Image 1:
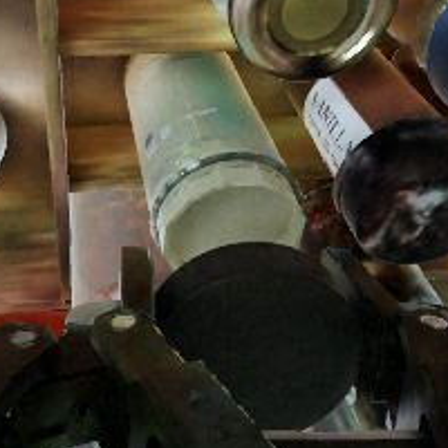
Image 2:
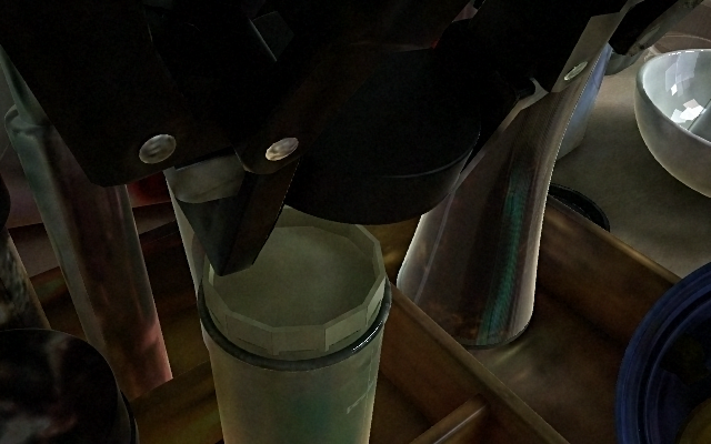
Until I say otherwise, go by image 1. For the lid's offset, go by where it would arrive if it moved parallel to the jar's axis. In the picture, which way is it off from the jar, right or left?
left

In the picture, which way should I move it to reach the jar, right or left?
right

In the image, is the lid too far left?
Yes

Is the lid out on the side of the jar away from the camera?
No

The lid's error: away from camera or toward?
Toward the camera.

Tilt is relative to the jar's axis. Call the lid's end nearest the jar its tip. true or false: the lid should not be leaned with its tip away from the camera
true
